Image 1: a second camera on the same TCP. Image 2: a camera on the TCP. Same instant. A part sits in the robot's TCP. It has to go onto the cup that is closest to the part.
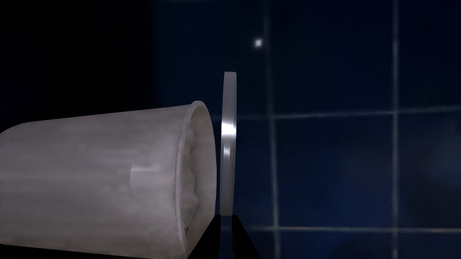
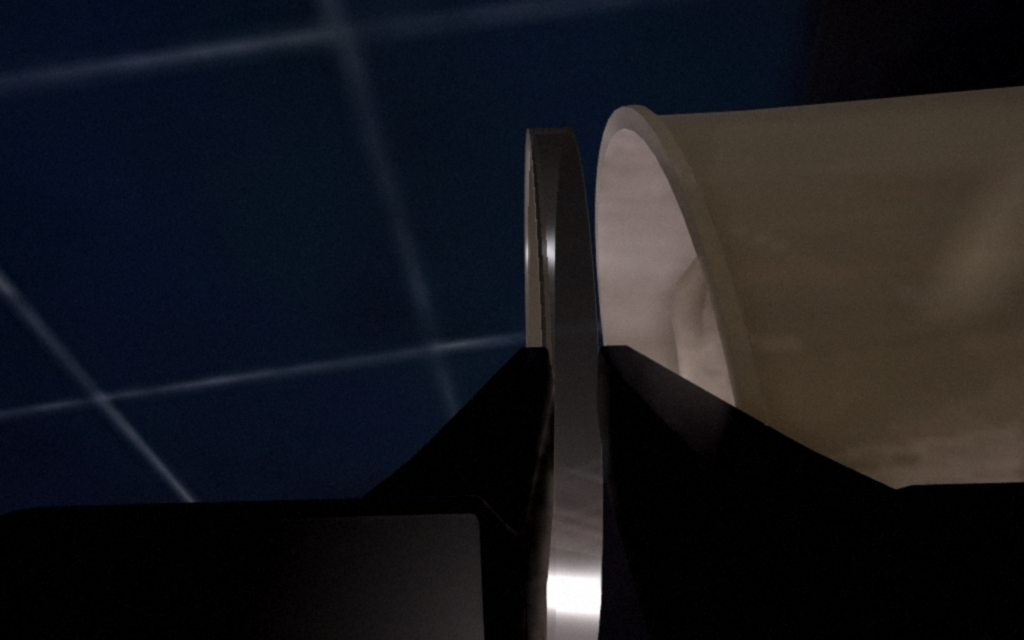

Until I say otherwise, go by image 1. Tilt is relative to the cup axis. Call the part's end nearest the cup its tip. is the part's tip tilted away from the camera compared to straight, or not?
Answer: no

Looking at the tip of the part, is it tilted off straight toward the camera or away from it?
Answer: Toward

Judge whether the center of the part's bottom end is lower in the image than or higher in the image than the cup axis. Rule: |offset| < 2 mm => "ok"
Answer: higher

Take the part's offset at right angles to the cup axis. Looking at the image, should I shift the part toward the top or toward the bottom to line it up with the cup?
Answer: Shift it toward the bottom of the image.

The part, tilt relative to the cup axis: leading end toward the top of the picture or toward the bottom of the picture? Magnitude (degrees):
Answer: up, 3°

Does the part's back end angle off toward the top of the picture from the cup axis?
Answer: no

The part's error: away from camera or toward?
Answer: Away from the camera.

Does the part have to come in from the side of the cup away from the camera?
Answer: Yes
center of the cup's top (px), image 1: (204, 177)
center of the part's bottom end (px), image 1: (223, 142)
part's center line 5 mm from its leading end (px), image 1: (228, 142)
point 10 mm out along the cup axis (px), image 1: (217, 177)
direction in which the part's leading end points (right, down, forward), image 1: [-1.00, -0.03, -0.01]
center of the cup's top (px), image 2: (655, 425)
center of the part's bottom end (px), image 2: (570, 391)
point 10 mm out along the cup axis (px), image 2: (600, 434)
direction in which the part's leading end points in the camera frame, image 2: [1.00, -0.03, 0.00]
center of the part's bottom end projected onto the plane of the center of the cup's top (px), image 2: (621, 384)
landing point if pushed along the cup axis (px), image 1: (209, 142)

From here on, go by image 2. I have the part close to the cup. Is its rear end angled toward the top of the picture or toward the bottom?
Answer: Top

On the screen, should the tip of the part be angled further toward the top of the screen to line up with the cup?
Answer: Yes
